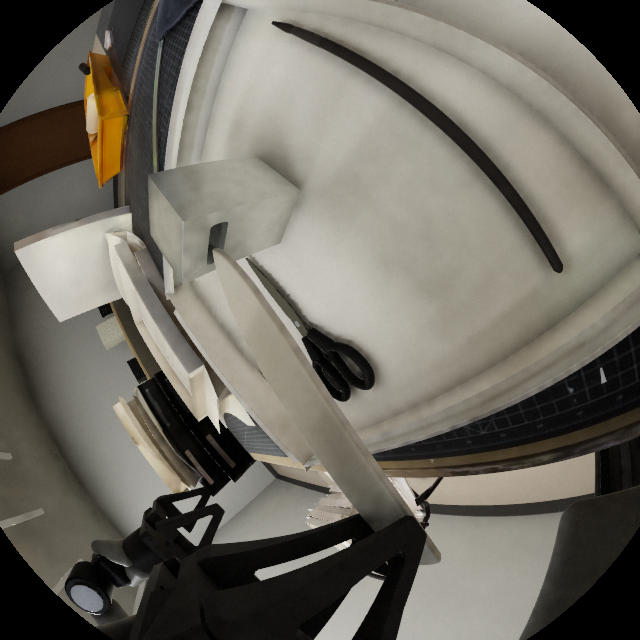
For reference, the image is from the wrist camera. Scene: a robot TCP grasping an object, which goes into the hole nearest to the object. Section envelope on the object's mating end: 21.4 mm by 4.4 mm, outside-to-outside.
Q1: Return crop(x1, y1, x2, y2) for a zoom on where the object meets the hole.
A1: crop(180, 170, 370, 360)
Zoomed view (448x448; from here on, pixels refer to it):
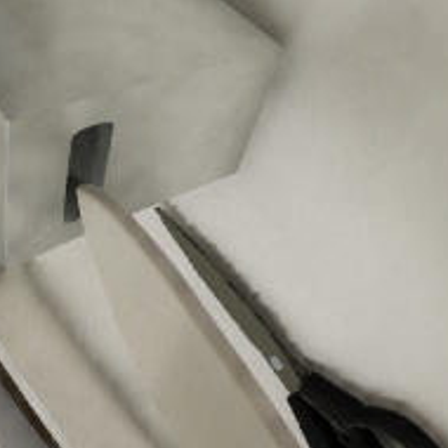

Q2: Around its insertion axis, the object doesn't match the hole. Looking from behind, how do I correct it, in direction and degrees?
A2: Counter-clockwise by 15°

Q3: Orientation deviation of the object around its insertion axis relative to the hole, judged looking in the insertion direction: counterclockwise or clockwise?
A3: clockwise

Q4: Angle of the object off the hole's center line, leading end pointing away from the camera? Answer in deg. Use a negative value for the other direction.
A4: 2

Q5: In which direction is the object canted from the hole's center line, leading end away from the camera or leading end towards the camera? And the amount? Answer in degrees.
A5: away, 2°

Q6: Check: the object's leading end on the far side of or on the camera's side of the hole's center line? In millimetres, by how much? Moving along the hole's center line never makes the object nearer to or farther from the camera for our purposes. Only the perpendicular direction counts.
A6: camera's side, 2 mm

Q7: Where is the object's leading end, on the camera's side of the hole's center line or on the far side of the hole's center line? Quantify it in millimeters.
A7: camera's side, 2 mm

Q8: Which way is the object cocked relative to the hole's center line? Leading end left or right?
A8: right

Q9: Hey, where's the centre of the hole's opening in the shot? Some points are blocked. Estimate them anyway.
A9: (86, 174)

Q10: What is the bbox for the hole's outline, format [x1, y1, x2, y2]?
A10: [63, 122, 112, 223]

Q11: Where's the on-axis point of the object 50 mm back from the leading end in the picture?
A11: (196, 388)

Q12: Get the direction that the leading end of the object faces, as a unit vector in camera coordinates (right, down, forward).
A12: [-0.54, -0.81, 0.21]

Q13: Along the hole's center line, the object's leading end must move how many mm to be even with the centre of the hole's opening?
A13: 3 mm

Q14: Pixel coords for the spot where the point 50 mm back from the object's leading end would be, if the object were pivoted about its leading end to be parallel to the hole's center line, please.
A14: (235, 361)

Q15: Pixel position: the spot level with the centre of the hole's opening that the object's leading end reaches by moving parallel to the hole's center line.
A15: (76, 176)

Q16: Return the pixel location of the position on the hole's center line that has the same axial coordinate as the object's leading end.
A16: (93, 183)
